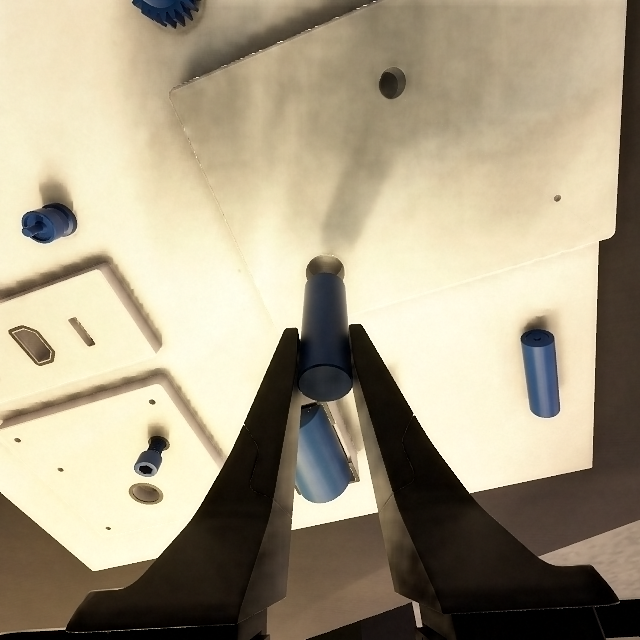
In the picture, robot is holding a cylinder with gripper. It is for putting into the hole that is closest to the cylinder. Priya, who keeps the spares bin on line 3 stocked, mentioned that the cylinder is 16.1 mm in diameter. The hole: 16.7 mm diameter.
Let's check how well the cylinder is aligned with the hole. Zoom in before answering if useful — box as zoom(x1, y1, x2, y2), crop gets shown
zoom(230, 230, 450, 450)
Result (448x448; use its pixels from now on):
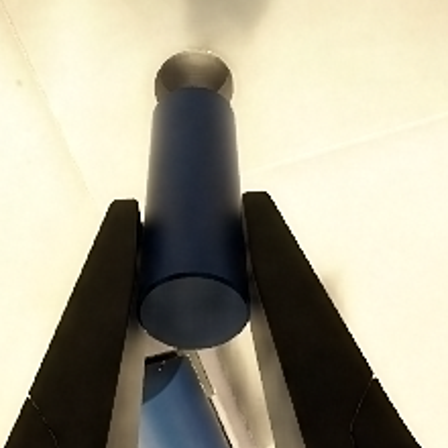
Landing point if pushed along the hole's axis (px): (192, 87)

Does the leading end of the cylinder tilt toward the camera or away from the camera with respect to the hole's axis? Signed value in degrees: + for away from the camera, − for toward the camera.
-9
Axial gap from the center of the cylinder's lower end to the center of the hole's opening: 18 mm
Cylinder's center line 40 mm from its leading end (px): (193, 269)
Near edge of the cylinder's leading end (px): (192, 85)
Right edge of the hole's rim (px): (233, 86)
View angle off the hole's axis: 22°
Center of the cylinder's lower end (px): (193, 121)
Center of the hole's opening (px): (194, 88)
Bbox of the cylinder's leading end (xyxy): [151, 85, 235, 155]

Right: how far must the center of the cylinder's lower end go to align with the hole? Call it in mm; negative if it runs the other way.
0

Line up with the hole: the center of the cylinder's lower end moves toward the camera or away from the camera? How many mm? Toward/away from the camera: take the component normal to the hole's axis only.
0 mm
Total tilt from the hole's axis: 10°
